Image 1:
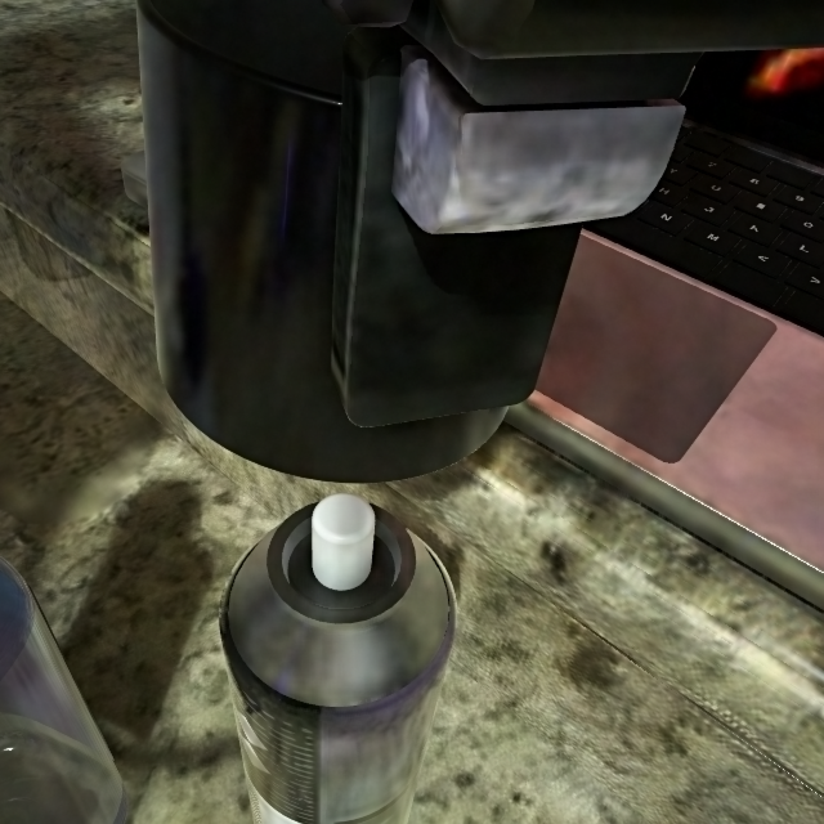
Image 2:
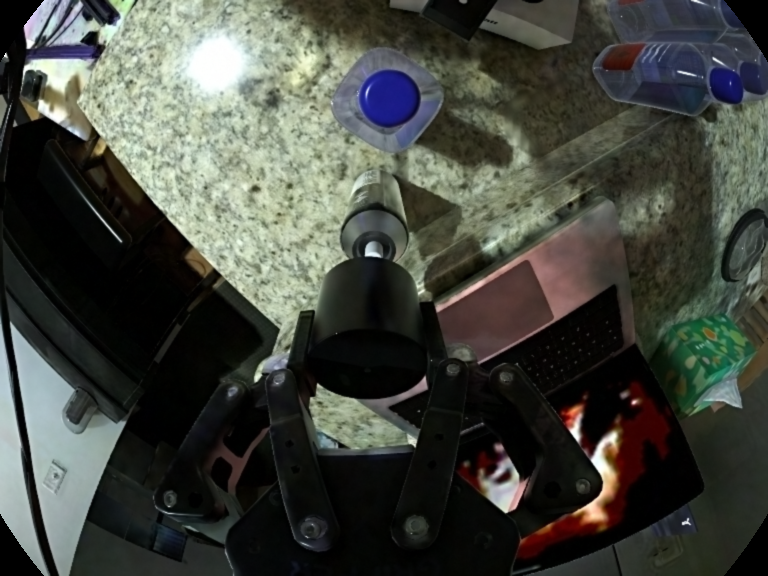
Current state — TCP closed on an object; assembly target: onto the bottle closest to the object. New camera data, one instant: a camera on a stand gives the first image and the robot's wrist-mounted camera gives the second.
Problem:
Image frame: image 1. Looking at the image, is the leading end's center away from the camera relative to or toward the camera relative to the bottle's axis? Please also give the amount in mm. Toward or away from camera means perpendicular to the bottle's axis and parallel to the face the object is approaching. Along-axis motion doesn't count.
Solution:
2.5 mm toward

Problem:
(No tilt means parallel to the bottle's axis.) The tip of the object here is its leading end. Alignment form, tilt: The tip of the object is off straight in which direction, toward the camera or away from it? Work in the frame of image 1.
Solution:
The tip is off straight by 2° toward the camera.

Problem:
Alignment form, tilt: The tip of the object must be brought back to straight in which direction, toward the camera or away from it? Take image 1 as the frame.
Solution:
The tip must be brought back 2° away from the camera.

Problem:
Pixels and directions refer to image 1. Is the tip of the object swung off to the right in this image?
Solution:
No.

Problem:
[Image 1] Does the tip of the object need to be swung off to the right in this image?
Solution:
Yes.

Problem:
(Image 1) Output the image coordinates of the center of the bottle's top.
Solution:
[343, 514]

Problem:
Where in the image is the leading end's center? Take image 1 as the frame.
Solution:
[341, 352]

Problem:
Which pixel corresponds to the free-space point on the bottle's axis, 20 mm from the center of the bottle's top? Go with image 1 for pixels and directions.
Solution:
[346, 442]

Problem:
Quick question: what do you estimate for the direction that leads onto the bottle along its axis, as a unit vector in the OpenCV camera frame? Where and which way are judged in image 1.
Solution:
[-0.09, 0.71, 0.70]

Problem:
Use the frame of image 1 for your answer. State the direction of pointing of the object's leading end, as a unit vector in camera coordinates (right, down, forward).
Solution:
[-0.17, 0.73, 0.67]

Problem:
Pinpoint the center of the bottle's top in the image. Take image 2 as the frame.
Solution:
[373, 260]

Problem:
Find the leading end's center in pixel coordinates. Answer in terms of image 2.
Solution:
[368, 297]

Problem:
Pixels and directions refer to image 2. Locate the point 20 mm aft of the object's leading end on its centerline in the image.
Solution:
[368, 324]

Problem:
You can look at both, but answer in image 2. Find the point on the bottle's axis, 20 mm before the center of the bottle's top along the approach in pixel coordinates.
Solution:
[373, 277]

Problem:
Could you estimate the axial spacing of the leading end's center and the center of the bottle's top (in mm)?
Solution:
42.1

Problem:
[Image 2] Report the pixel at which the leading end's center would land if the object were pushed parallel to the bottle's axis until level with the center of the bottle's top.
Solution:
[370, 258]

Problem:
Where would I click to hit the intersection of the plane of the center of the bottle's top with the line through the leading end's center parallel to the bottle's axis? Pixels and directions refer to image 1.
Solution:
[336, 524]
